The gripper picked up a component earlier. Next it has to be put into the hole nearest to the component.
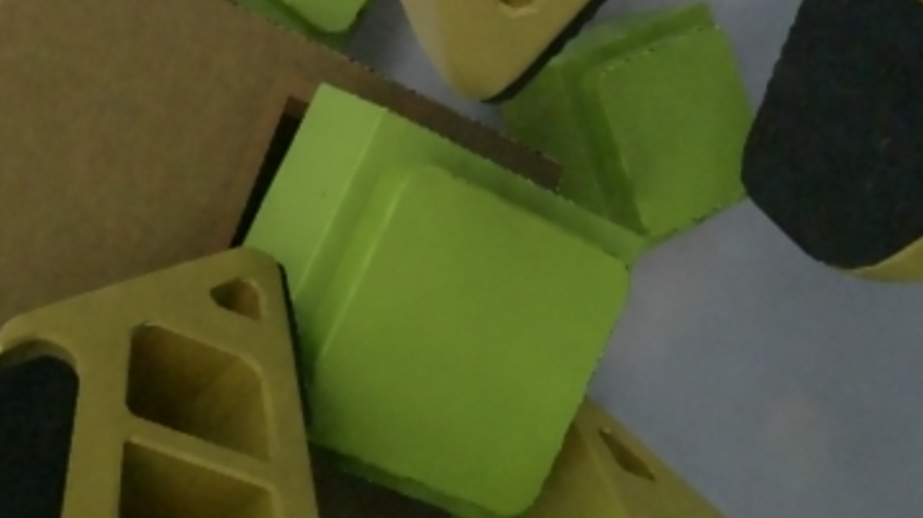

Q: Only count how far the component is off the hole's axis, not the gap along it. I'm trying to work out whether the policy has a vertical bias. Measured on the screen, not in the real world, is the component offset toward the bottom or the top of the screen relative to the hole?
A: Top
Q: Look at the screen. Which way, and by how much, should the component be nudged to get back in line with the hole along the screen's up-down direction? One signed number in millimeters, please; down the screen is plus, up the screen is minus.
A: +1 mm
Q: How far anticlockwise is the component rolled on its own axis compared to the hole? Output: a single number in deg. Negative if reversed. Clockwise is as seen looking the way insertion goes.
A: -1
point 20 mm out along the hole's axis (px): (438, 297)
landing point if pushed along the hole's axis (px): (346, 261)
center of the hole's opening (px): (356, 274)
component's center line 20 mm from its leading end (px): (454, 331)
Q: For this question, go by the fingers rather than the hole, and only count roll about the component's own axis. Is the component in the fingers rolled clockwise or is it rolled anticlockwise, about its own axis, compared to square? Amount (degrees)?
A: clockwise, 1 deg
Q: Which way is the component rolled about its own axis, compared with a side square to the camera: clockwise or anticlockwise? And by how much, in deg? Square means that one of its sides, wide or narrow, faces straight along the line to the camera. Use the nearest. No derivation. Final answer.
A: anticlockwise, 13 deg
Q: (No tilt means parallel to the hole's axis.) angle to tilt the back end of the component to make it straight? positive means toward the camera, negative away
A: -2°
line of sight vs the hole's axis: 26 deg
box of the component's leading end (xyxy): [190, 81, 551, 450]
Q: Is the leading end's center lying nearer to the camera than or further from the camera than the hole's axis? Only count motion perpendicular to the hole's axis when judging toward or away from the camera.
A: nearer
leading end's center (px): (379, 270)
